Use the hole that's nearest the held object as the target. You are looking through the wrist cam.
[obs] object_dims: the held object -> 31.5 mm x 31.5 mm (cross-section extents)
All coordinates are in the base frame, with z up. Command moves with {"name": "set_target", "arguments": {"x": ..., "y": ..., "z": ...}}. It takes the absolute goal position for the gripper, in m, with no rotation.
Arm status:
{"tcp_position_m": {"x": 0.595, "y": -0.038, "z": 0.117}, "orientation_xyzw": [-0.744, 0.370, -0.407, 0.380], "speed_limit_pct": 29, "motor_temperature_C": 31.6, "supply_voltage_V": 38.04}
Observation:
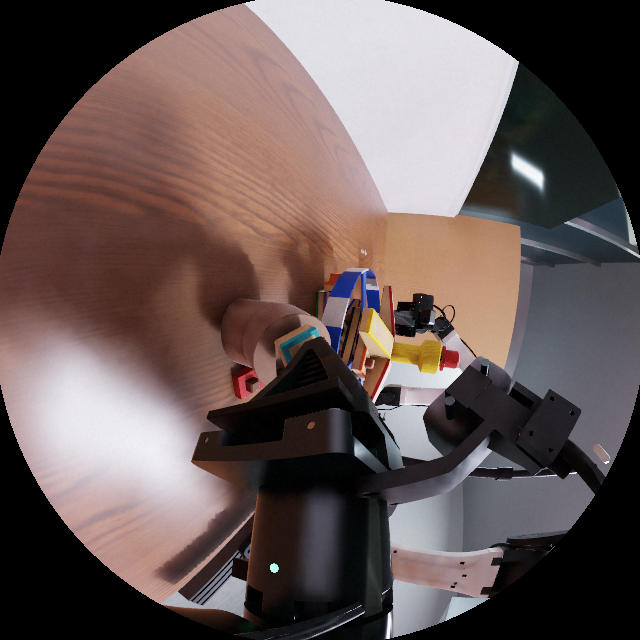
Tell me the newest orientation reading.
[-0.744, 0.370, -0.407, 0.380]
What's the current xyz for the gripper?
{"x": 0.595, "y": -0.038, "z": 0.117}
